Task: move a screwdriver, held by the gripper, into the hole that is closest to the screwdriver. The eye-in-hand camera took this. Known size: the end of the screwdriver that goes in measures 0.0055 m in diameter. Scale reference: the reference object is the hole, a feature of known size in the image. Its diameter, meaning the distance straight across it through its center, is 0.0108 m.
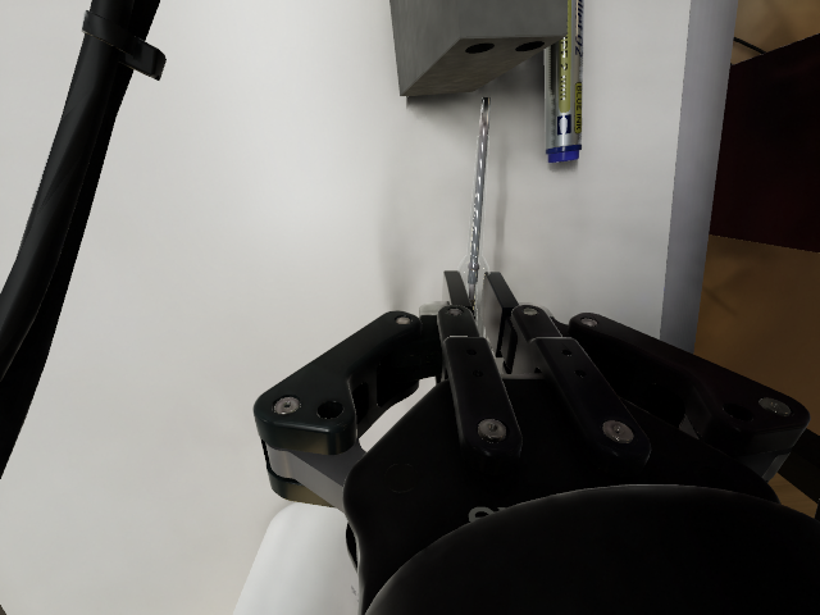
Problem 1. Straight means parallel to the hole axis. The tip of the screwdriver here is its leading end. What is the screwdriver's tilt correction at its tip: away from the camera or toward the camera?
The tip needs 3.9° toward the camera.
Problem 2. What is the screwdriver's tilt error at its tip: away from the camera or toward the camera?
The tip is off by 3.9° away from the camera.
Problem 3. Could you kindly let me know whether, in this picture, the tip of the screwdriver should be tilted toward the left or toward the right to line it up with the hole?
The tip should be tilted toward the left.
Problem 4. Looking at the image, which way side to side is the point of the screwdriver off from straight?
Right
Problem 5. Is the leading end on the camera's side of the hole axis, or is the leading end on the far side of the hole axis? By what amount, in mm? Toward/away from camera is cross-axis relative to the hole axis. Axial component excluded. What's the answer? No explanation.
far side, 2 mm
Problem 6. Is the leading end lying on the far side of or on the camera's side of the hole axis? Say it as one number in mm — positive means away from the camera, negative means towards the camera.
2
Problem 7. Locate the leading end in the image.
[486, 97]
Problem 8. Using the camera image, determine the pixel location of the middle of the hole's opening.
[479, 48]
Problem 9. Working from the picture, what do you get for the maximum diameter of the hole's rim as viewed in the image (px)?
30 px
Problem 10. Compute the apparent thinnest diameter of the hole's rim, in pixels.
9 px
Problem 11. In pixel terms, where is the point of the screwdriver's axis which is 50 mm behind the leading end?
[476, 228]
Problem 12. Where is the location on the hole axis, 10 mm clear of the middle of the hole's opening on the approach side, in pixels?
[481, 78]
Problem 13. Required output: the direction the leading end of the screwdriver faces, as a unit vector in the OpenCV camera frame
[0.03, -0.96, -0.27]
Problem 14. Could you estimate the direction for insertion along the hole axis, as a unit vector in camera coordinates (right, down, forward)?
[-0.11, -0.94, -0.31]
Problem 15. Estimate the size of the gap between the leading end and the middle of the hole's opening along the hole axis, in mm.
16 mm
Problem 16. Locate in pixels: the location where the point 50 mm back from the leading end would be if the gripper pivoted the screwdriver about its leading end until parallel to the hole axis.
[492, 227]
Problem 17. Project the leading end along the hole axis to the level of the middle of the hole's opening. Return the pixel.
[484, 49]
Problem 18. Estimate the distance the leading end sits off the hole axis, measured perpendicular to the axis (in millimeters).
3 mm
